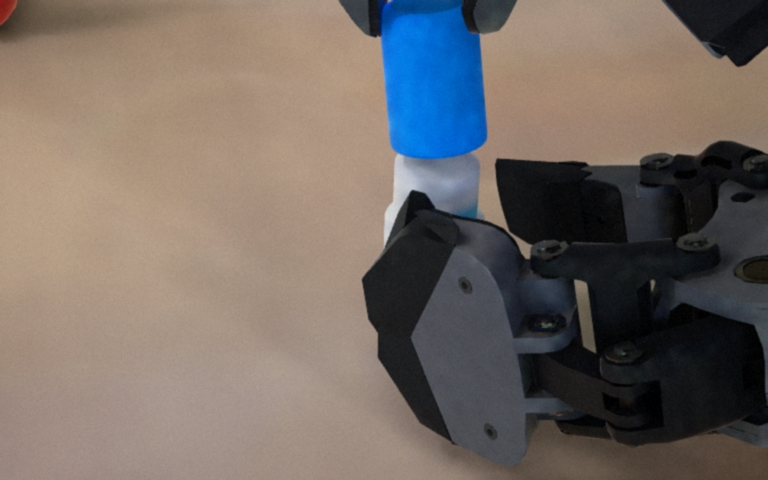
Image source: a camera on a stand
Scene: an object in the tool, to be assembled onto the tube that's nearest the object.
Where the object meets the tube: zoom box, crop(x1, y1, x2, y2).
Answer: crop(270, 0, 580, 310)
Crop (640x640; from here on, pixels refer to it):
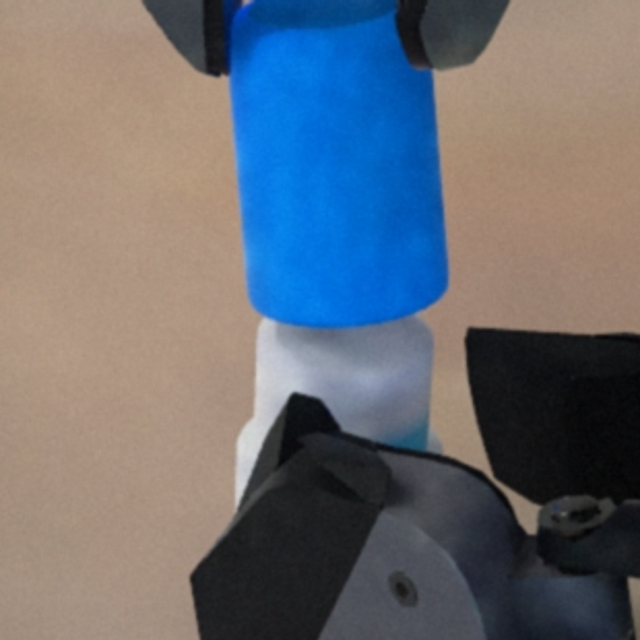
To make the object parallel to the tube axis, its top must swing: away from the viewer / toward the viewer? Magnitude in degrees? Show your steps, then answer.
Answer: If it were straight, the object would be seen about 59° from end-on
It's seen about 68° from end-on
Its top leans 68 - 59 = 9° away from the viewer, so its leading end points toward the viewer
=> 9 deg toward
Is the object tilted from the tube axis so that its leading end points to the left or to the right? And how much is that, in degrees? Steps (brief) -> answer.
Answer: Leading end at (348, 289)
30 mm back along its center line: (328, 54)
If it were straight, that would be at (359, 69)
The difference has a component of 31.4 px to the left
At about 8.49 px/mm, that's 31.4 / 8.49 = 3.7 mm
Its top leans asin(3.7 / 30) = 7° that way, so its leading end points to the right
=> 7 deg right
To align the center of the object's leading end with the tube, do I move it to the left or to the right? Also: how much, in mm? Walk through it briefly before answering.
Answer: Leading end at (348, 289), tube at (346, 330)
Gap along the axis ≈ 6.0 mm
Pushed straight on, it lands at (346, 331)
Its miss has a component of 0.4 px to the right
Scale that way ≈ 8.13 px/mm
Offset = 0.4 / 8.13 = 0.0 mm
=> 0.0 mm
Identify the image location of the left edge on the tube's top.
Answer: (256, 326)
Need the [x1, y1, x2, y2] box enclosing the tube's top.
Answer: [257, 285, 434, 378]
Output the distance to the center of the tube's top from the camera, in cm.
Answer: 42.9 cm
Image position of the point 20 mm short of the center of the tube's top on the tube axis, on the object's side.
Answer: (353, 188)
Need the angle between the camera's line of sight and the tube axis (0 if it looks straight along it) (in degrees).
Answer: 59
